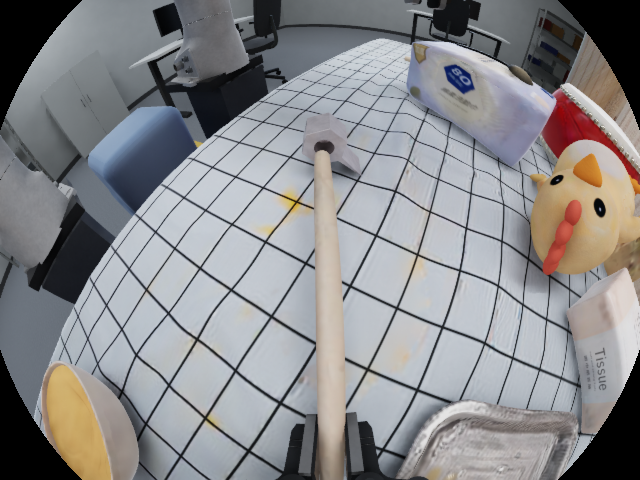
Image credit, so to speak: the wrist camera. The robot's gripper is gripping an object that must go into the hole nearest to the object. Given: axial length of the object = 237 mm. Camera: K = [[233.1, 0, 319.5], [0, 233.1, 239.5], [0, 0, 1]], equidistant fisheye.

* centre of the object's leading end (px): (322, 155)
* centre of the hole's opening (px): (324, 148)
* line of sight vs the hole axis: 38 degrees
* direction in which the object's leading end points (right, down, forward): [-0.02, -0.87, 0.49]
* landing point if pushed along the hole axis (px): (322, 144)
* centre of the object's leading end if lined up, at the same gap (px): (324, 158)
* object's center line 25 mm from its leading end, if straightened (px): (322, 176)
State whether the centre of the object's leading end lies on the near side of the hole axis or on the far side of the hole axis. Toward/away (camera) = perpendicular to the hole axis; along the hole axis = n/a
near side
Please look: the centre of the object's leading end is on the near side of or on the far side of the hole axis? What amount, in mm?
4.1 mm to the near side
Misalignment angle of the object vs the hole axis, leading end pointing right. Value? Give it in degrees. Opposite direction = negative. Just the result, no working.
-1
